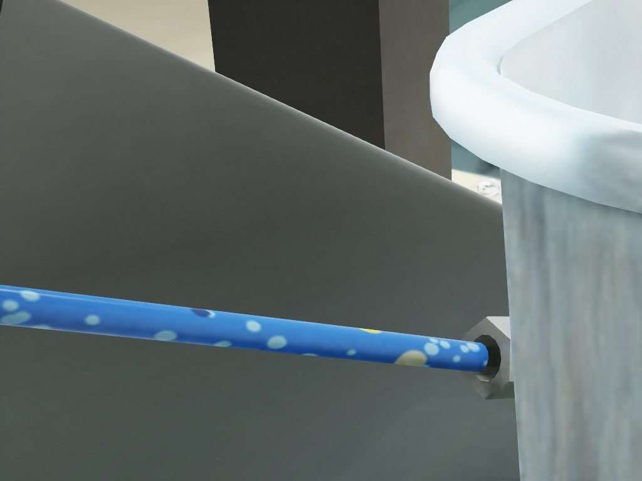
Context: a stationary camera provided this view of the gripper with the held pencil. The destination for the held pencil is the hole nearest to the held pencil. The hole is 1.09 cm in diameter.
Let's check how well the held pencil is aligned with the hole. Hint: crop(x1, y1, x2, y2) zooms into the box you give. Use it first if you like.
crop(330, 280, 520, 470)
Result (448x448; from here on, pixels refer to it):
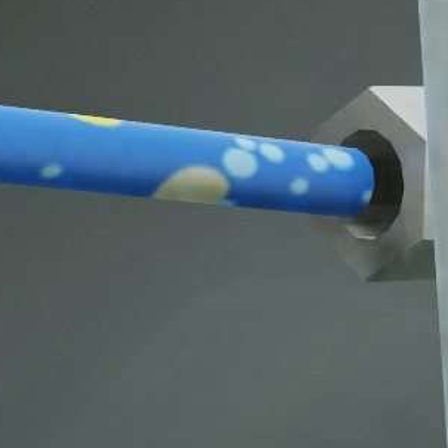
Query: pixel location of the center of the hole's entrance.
(366, 184)
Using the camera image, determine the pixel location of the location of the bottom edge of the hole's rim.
(367, 239)
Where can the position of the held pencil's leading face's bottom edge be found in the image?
(348, 218)
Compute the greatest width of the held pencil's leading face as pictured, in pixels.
70
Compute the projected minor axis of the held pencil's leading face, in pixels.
51
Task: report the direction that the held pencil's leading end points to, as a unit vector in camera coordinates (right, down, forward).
[0.76, 0.13, 0.64]
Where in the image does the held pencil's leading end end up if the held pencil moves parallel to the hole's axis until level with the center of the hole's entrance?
(364, 182)
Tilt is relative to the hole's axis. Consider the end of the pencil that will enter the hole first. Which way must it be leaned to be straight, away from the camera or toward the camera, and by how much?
Toward the camera, 4.9°
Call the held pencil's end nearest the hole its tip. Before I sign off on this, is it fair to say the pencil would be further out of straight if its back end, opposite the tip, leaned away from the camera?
No
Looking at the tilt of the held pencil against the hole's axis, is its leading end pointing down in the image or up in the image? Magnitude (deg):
4.8° down
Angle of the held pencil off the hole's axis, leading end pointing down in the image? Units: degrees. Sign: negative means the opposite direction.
4.8
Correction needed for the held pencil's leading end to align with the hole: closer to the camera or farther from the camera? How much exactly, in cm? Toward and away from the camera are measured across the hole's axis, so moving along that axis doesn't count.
0.02 cm closer
